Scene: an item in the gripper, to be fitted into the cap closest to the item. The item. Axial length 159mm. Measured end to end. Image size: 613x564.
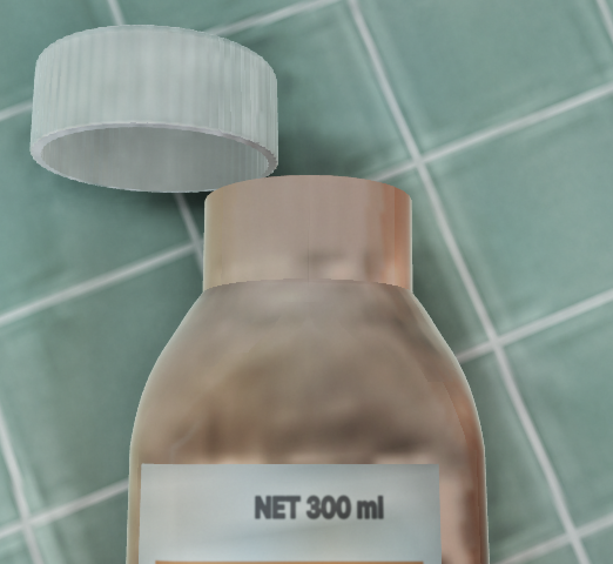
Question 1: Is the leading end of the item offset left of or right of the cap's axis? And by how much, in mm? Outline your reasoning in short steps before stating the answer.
Leading end at [308, 204], cap at [157, 163]
Gap along the axis ≈ 7.1 mm
Pushed straight in, it lands at [307, 163]
Its miss has a component of 150.8 px right
Scale that way ≈ 5.92 px/mm
Offset = 150.8 / 5.92 = 25.5 mm
Answer: Right, 25.5 mm
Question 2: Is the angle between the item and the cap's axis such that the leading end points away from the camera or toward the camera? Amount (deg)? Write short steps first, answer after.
Leading end at [308, 204]
50 mm back along its center line: [306, 510]
If it were straight, that would be at [308, 509]
The difference has a component of 1.0 px toward the camera
At about 1.02 px/mm, that's 1.0 / 1.02 = 1.0 mm
Its tail end leans asin(1.0 / 50) = 1° that way, so its leading end points away from the camera
Answer: Away, 1°
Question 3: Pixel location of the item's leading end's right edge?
[409, 207]
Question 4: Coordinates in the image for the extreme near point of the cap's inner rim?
[145, 126]
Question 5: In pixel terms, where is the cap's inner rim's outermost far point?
[165, 191]
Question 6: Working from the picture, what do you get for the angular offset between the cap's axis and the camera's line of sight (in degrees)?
74°
